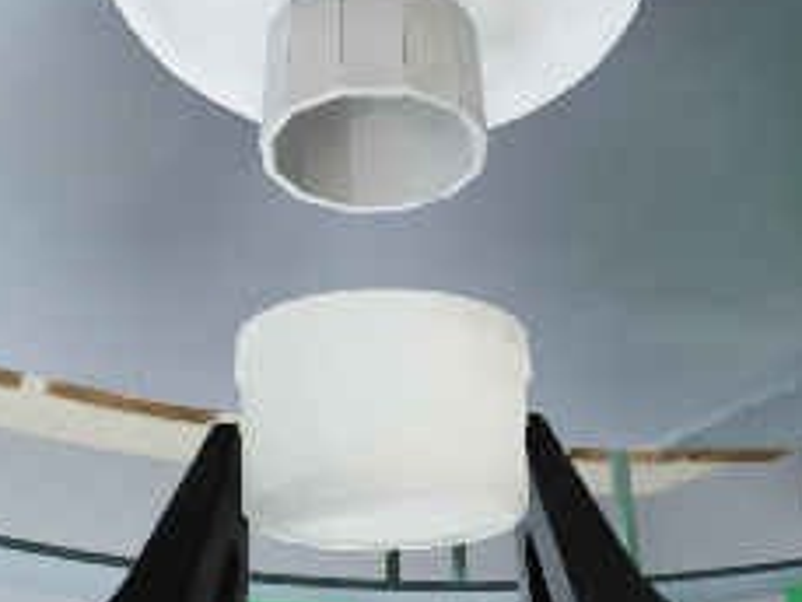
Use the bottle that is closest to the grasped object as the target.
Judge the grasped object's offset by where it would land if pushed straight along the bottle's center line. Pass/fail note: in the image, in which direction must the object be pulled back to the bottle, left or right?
Left

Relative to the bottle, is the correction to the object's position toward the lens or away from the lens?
Toward the lens

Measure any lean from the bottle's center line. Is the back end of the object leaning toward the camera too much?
Yes
